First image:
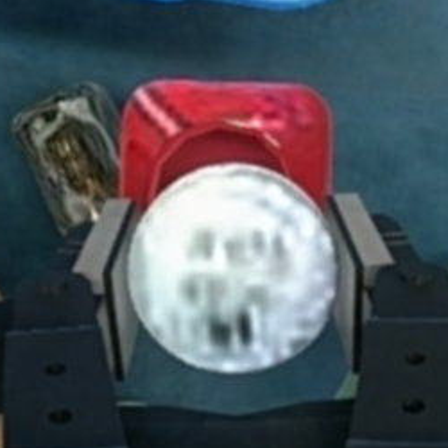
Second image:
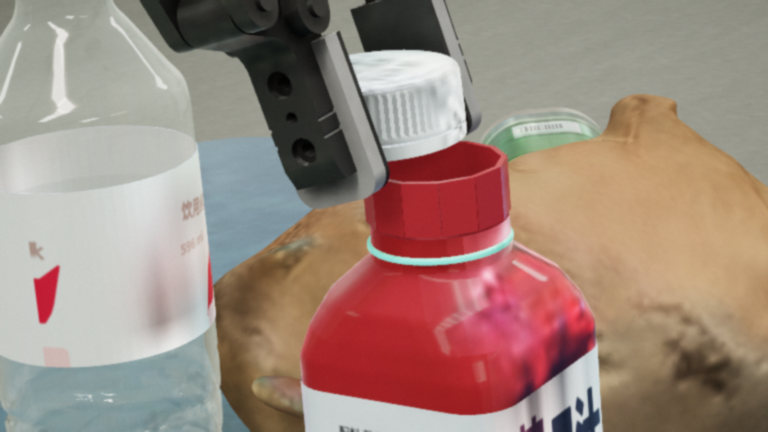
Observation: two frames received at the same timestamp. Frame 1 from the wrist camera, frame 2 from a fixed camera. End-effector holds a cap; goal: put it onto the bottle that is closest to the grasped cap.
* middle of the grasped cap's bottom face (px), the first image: (234, 259)
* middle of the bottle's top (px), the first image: (221, 199)
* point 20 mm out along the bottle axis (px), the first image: (217, 208)
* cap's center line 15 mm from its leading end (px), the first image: (233, 274)
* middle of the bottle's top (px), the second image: (434, 161)
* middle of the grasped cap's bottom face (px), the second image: (382, 138)
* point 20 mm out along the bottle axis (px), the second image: (427, 79)
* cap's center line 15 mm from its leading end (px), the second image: (376, 76)
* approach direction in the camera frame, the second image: [0.08, 0.95, 0.31]
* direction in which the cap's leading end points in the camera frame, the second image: [0.10, 0.95, 0.30]
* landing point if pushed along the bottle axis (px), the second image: (384, 161)
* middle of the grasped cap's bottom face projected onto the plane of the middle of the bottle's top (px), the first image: (234, 255)
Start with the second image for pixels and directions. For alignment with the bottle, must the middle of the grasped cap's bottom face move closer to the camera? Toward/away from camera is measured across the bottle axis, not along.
yes
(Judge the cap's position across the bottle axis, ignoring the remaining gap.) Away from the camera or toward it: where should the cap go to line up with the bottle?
Toward it
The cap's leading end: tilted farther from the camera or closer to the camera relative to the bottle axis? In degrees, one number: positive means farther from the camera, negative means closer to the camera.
-1
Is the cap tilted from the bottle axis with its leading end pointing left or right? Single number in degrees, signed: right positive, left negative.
1
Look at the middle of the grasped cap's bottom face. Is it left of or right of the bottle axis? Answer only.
left
